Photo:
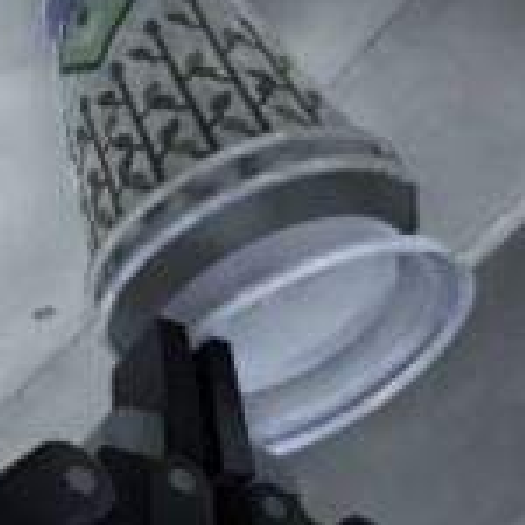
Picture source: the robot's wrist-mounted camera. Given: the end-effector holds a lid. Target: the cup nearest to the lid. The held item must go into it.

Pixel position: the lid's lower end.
[278, 313]
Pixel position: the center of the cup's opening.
[269, 284]
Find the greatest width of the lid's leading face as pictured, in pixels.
290
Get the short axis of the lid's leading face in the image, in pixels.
133
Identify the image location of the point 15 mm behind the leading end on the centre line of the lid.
[304, 360]
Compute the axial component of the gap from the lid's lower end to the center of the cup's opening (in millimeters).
5.4
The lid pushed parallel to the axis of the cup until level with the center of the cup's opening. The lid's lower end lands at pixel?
[270, 297]
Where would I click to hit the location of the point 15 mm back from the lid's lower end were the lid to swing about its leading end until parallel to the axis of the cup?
[303, 362]
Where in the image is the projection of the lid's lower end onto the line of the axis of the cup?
[278, 301]
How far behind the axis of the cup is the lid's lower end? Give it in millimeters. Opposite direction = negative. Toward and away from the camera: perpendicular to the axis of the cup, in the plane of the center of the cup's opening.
6.8
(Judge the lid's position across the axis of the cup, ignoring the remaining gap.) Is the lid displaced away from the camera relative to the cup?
Yes
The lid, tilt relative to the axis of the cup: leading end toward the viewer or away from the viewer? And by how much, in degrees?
4° away
